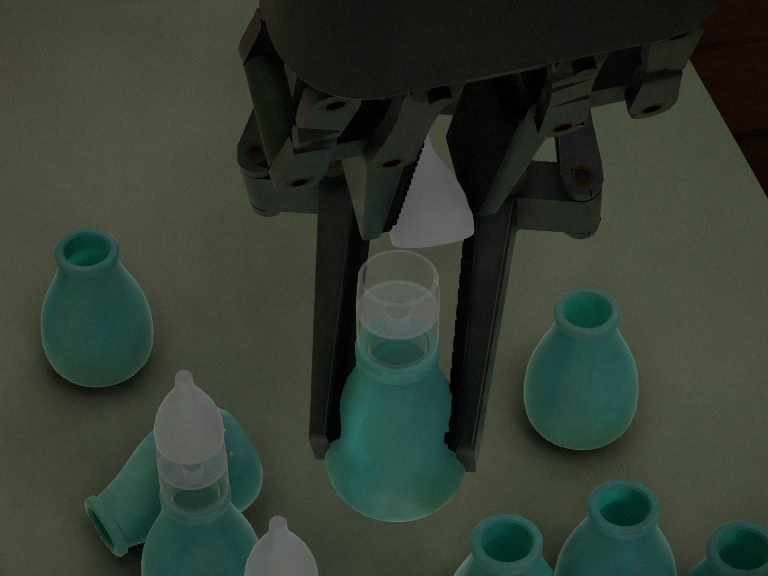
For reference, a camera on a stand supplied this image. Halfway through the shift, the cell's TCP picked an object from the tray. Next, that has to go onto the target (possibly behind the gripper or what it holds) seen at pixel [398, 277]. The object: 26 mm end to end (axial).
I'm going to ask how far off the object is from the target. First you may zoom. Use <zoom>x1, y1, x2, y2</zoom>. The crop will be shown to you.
<zoom>320, 120, 600, 400</zoom>
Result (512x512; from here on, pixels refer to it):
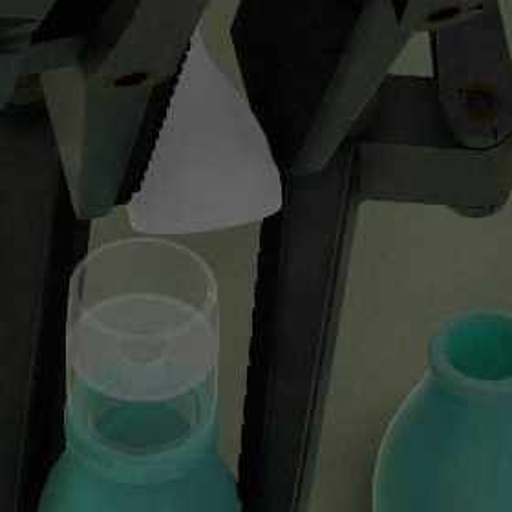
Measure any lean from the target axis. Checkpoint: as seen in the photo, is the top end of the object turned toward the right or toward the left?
left
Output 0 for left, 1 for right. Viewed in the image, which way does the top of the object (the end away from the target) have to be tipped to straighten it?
1
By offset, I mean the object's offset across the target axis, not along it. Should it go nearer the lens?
Yes
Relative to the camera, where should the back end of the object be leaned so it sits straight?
Toward the camera
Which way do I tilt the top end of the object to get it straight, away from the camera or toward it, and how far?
Toward the camera, 33 degrees
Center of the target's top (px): (143, 287)
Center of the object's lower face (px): (206, 216)
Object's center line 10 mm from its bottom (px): (196, 140)
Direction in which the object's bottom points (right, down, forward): [0.14, 0.97, 0.21]
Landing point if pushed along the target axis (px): (206, 268)
